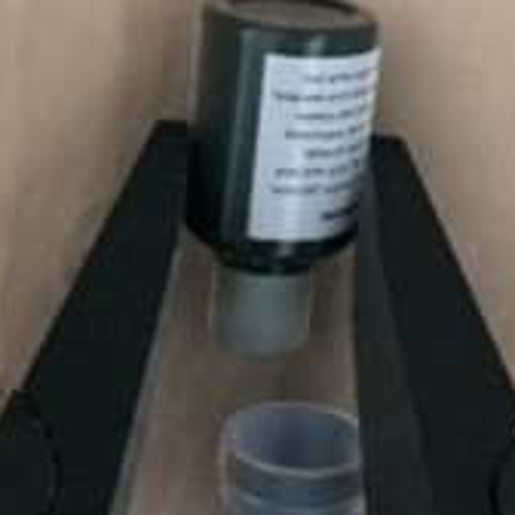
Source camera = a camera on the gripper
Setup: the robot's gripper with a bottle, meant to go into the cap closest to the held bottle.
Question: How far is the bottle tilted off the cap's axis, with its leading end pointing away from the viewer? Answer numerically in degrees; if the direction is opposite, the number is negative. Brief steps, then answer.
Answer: If it were straight, the bottle would be seen about 67° from end-on
It's seen about 63° from end-on
Its rear end leans 67 - 63 = 4° toward the viewer, so its leading end points away from the viewer
Final answer: 4

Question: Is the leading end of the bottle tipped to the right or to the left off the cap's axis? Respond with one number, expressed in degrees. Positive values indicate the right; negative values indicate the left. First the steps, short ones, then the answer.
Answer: Leading end at (258, 329)
30 mm back along its center line: (285, 63)
If it were straight, that would be at (280, 58)
The difference has a component of 6.4 px to the right
At about 9.67 px/mm, that's 6.4 / 9.67 = 0.7 mm
Its rear end leans asin(0.7 / 30) = 1° that way, so its leading end points to the left
Final answer: -1

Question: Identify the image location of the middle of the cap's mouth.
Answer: (299, 437)

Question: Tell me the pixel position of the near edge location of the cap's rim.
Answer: (297, 470)

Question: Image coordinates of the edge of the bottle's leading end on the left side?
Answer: (208, 324)

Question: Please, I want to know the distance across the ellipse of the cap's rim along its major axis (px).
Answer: 132 px

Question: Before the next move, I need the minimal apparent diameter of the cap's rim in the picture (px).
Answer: 63 px

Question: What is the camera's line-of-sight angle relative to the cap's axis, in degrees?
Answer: 63°

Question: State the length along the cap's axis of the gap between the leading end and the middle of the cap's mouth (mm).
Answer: 12.1 mm

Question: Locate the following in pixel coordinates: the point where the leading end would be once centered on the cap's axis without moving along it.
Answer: (308, 333)

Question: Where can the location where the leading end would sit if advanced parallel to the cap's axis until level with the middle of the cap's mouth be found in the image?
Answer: (249, 432)
